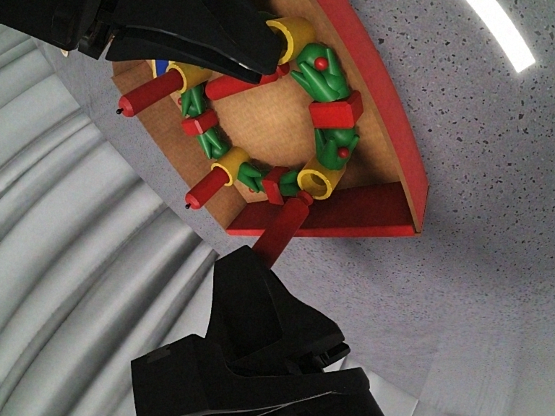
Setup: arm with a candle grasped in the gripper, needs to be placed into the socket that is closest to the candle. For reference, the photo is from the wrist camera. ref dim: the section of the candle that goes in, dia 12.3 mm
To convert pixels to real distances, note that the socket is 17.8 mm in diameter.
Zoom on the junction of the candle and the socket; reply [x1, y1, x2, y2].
[240, 120, 360, 240]
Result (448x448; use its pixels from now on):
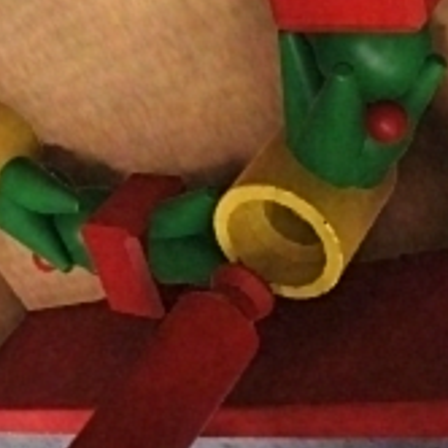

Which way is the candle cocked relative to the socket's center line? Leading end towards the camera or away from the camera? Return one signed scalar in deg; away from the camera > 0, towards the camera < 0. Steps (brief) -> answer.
If it were straight, the candle would be seen about 51° from end-on
It's seen about 58° from end-on
Its tail end leans 58 - 51 = 7° away from the camera, so its leading end points towards the camera
Answer: -7

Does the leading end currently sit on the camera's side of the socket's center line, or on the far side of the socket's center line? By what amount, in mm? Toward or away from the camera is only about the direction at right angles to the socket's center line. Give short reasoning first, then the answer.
Leading end at (247, 284), socket at (275, 244)
Gap along the axis ≈ 1.2 mm
Pushed straight in, it lands at (250, 280)
Its miss has a component of 44.1 px away from the camera
Scale that way ≈ 3.77 px/mm
Offset = 44.1 / 3.77 = 11.7 mm
Answer: 11.7 mm to the far side

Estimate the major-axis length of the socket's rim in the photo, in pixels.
110

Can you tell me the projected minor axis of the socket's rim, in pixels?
73

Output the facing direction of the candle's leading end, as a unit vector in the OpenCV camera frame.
[0.55, -0.71, 0.43]

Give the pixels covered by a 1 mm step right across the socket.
5.9

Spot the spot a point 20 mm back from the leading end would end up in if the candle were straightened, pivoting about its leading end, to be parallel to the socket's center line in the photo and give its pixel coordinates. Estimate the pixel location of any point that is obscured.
(192, 361)

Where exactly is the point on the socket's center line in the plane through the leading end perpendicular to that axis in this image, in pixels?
(272, 248)
